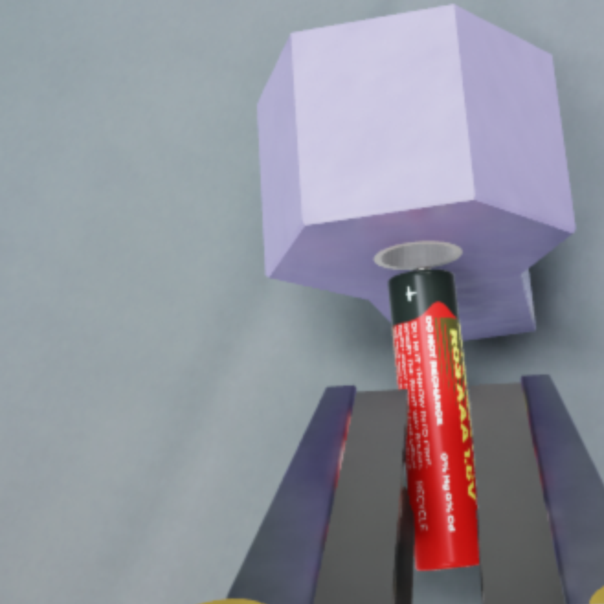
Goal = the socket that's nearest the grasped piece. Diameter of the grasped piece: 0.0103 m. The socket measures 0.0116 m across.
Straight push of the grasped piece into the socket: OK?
Not yet. Swing the grasped piece's back end 4.9 deg toward the camera, pivoting on its leading end. Then push it straight in.

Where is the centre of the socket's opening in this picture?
[418, 256]

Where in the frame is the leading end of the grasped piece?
[420, 270]

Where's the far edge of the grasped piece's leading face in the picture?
[420, 277]

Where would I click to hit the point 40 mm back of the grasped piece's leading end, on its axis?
[448, 537]

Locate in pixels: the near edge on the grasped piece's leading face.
[419, 262]

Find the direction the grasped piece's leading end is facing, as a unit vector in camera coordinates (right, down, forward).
[-0.10, -0.97, 0.24]

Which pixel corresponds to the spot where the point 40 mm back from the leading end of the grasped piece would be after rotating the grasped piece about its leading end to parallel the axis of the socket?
[444, 536]

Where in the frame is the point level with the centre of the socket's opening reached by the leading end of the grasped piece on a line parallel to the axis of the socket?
[418, 255]
